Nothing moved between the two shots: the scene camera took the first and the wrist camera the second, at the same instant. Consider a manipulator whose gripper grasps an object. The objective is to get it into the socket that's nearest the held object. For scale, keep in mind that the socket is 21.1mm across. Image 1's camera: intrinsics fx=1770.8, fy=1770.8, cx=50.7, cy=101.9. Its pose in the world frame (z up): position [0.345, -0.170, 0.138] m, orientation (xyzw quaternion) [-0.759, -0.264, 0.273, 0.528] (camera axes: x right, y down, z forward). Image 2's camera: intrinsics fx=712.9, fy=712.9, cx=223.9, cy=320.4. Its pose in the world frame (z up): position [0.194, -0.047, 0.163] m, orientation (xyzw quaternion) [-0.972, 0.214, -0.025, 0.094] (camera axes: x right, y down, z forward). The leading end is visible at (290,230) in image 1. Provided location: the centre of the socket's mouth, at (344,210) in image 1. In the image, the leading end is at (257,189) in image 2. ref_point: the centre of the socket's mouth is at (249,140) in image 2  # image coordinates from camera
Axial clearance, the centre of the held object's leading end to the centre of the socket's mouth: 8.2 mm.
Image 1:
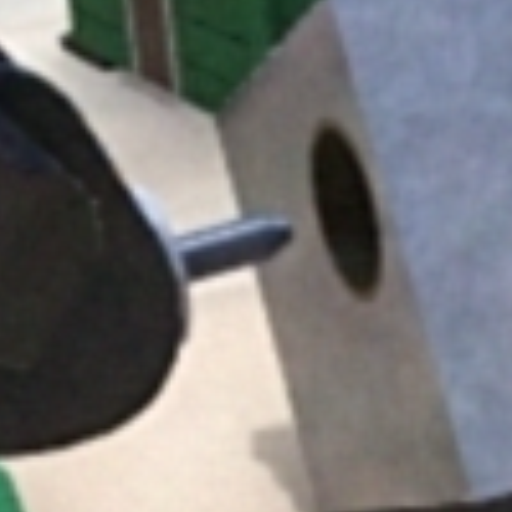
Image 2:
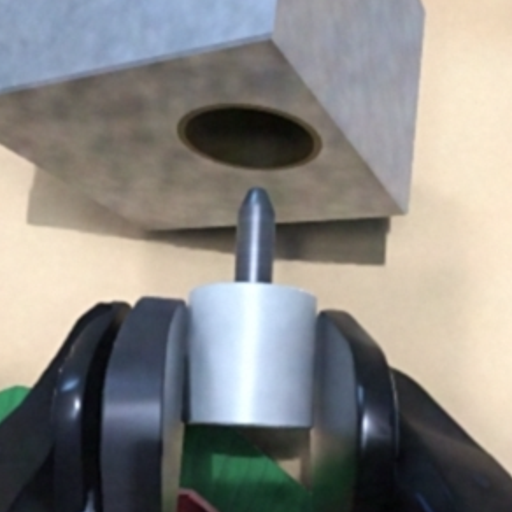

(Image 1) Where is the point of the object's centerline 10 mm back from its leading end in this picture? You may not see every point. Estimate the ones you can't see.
(215,251)
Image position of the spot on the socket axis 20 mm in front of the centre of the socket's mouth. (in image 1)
(192,244)
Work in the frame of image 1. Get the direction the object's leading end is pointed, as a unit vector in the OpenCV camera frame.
[0.94, -0.24, 0.25]
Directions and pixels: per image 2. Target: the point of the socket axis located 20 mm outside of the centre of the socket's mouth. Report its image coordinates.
(233,258)
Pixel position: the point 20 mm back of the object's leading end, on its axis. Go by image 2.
(251,312)
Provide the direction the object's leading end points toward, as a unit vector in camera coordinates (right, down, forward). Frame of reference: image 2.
[0.05, -0.99, 0.16]
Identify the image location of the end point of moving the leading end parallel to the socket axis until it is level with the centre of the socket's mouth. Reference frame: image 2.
(263,142)
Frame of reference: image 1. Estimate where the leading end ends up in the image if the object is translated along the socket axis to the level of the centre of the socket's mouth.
(352,216)
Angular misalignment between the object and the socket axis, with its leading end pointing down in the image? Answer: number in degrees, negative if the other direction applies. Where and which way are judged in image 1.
-3
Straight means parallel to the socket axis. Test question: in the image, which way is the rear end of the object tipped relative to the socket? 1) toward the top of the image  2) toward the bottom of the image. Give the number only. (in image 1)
2
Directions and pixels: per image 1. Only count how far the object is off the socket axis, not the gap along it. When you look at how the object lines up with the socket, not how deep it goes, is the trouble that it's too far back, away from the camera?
No
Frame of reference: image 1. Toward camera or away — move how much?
2.2 mm away from the camera.
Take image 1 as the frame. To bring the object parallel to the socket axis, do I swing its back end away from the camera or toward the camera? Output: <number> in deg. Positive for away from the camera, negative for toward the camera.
+3
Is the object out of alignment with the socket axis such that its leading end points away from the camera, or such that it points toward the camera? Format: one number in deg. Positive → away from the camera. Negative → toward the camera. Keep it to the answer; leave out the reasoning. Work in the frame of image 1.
+3
